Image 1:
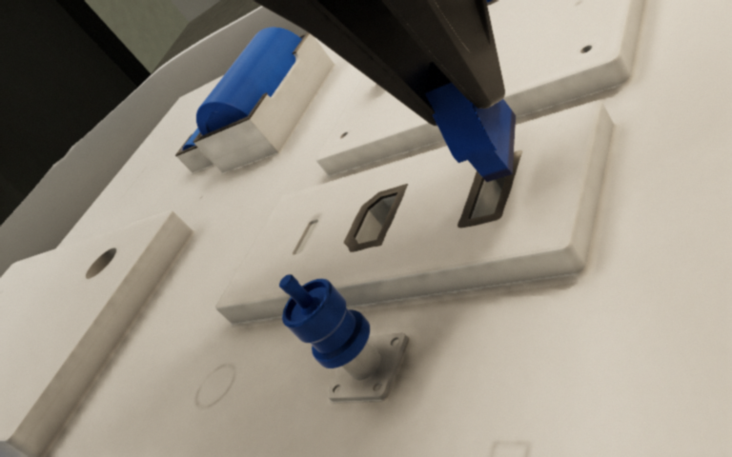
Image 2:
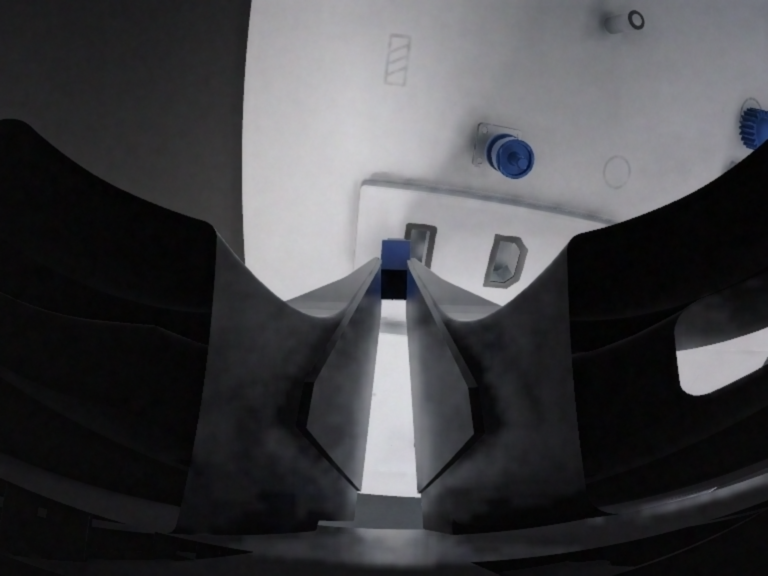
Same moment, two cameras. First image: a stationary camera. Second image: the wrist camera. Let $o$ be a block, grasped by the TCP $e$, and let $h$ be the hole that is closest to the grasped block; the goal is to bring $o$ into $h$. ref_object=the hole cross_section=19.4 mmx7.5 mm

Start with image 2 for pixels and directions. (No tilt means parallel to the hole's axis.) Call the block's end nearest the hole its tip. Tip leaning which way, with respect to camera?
Away from the camera.

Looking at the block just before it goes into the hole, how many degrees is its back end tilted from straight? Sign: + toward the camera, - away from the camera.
+10°

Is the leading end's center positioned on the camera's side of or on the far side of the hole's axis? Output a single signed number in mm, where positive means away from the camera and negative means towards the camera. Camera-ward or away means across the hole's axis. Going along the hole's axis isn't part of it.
-1.2

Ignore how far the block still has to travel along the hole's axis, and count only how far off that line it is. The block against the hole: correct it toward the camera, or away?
away

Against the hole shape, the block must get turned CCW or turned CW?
CW

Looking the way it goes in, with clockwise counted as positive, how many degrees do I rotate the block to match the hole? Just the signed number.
+6
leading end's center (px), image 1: [501, 148]
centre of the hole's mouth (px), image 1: [490, 188]
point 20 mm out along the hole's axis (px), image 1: [448, 128]
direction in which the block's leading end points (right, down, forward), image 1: [0.59, 0.55, 0.59]
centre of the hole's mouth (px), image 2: [417, 253]
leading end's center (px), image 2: [395, 262]
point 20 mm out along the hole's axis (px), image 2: [420, 275]
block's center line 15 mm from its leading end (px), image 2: [395, 274]
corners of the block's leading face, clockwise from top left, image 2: [387, 238], [405, 238], [403, 286], [386, 285]
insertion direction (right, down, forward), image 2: [0.03, -0.48, 0.88]
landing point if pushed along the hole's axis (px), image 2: [395, 251]
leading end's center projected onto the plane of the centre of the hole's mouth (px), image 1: [521, 179]

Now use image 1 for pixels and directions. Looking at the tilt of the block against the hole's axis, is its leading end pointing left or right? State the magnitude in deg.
4 degrees right

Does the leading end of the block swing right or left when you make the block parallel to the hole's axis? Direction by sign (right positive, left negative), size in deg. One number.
-4
